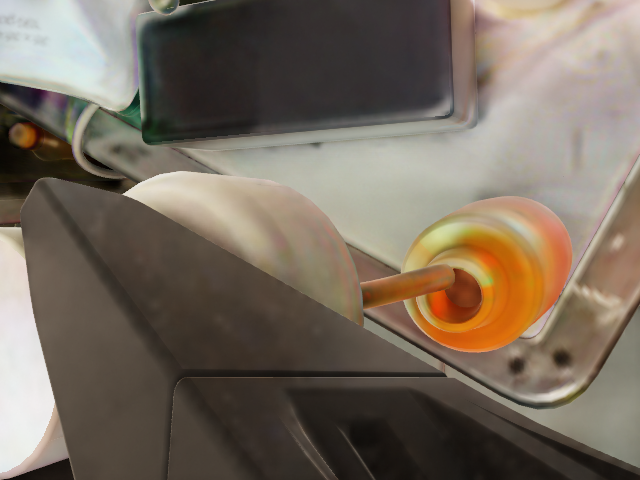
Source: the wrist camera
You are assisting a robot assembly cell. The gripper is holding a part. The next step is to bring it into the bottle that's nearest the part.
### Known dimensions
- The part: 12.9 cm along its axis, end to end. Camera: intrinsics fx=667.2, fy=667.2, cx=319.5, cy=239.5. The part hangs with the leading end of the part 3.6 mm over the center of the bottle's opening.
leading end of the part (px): [443, 276]
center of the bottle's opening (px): [453, 295]
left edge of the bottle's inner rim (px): [425, 293]
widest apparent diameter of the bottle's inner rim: 57 px
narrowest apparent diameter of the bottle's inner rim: 53 px
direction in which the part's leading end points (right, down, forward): [0.49, 0.00, 0.87]
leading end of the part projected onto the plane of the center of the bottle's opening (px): [446, 274]
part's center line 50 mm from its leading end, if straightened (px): [380, 313]
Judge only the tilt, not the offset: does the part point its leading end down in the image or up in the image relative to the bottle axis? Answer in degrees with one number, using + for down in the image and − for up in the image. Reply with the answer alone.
4.9
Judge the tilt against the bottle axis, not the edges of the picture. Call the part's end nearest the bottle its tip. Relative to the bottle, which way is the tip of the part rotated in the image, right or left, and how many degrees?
Right, 5.5 degrees
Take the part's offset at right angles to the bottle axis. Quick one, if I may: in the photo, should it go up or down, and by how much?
Down, 5.5 mm
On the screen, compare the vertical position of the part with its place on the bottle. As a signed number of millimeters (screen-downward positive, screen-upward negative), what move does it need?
+5.5 mm
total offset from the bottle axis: 0.0058 m
